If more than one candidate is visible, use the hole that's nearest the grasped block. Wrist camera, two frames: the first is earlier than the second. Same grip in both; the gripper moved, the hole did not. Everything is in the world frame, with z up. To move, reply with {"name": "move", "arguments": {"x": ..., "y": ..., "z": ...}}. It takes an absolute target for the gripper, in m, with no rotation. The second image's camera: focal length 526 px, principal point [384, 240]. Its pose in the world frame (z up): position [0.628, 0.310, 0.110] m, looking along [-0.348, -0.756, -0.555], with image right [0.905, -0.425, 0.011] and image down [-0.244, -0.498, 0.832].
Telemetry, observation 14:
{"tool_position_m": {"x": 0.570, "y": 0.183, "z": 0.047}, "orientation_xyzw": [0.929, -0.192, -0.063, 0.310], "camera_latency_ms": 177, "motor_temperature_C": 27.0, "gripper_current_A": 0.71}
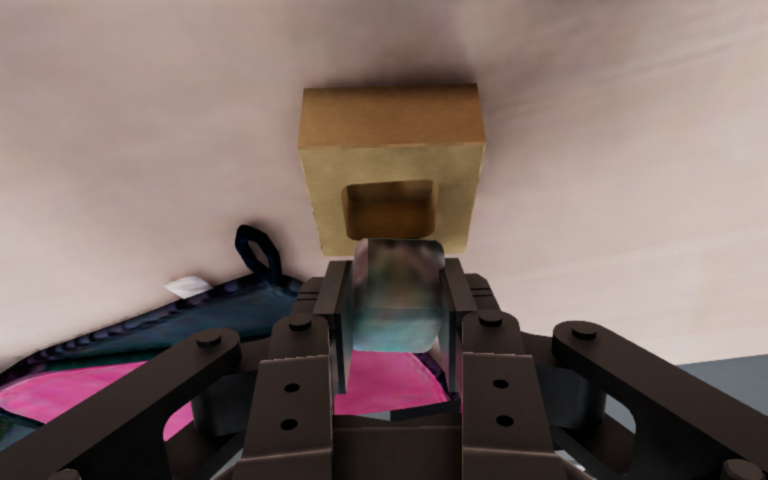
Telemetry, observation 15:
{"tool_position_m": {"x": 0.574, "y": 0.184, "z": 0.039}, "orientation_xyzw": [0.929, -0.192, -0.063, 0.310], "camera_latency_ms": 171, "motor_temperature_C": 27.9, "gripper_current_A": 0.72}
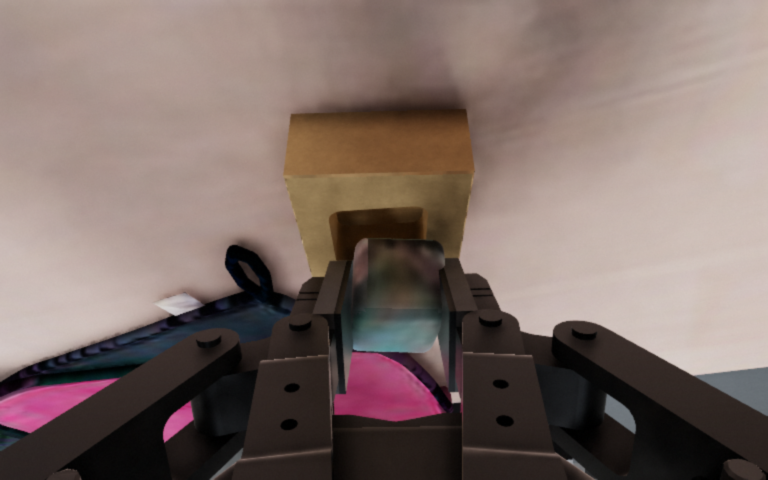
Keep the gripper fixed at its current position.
{"name": "move", "arguments": {"x": 0.574, "y": 0.184, "z": 0.039}}

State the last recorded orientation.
[0.929, -0.192, -0.063, 0.310]

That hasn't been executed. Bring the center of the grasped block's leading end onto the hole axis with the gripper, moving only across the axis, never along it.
{"name": "move", "arguments": {"x": 0.573, "y": 0.193, "z": 0.039}}
